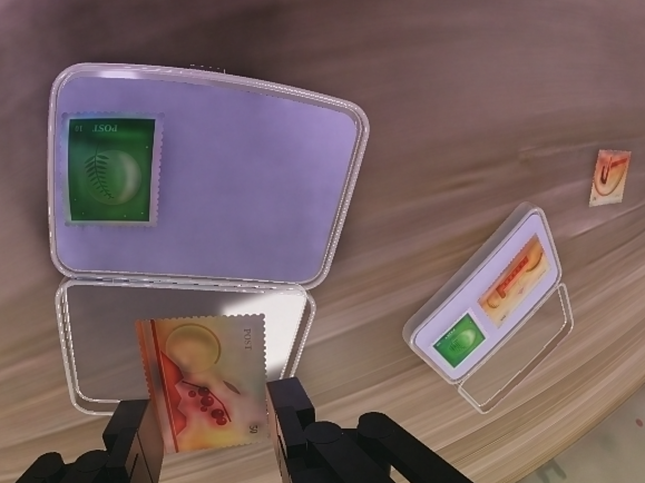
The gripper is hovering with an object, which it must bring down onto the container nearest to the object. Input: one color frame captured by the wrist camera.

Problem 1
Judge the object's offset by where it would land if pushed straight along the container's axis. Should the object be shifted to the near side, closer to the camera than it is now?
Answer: Yes

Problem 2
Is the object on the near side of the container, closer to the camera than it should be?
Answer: No

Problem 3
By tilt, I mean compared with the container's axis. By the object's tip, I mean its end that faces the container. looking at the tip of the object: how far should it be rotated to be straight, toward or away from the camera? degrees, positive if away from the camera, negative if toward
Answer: -13°

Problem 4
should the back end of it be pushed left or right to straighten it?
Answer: right

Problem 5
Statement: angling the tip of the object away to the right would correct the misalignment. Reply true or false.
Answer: false

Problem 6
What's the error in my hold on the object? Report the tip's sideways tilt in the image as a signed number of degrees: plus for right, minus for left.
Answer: 5°
